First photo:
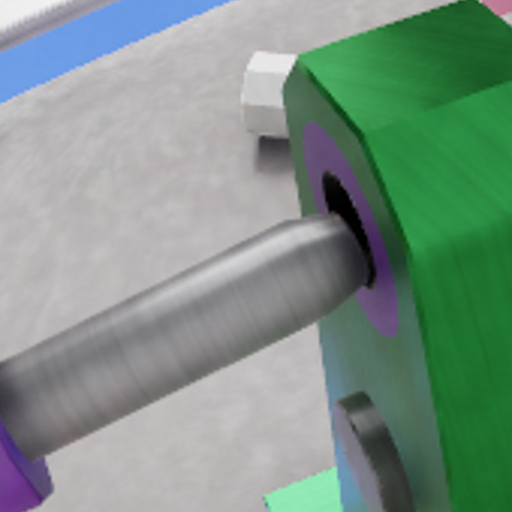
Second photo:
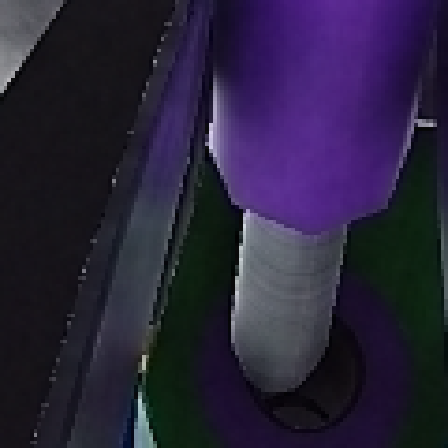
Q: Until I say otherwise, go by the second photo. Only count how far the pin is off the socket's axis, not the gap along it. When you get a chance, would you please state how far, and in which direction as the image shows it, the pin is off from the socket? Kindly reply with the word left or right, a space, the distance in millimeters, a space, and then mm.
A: left 3 mm
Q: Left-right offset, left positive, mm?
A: 3 mm
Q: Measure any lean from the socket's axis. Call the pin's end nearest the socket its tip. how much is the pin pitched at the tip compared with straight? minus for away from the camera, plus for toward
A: +4°
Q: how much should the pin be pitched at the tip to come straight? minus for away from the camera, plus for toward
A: -4°
